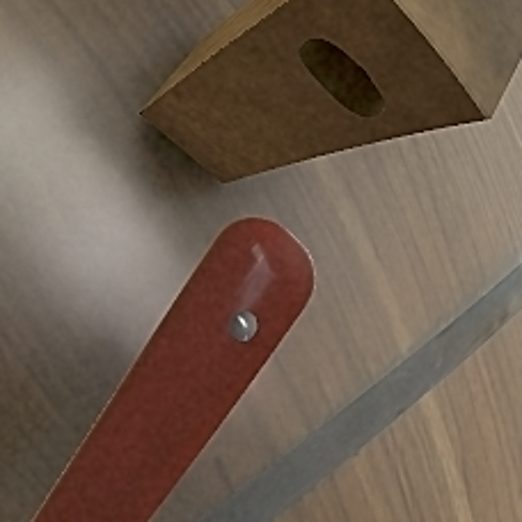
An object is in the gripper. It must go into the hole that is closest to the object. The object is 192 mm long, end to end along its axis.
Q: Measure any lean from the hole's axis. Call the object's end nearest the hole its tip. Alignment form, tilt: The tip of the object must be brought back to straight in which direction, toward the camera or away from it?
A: The tip must be brought back 4° away from the camera.
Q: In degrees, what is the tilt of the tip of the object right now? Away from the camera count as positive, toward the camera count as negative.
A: -4°
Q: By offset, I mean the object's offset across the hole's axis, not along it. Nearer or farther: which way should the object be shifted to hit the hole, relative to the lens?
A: Farther
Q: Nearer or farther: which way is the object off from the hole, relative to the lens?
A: Nearer
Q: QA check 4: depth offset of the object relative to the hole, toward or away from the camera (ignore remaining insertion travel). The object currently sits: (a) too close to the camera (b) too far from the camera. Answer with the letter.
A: a
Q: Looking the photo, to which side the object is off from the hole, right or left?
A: Right
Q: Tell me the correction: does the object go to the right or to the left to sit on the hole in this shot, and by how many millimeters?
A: To the left, 7.1 millimeters
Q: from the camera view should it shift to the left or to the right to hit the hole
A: to the left
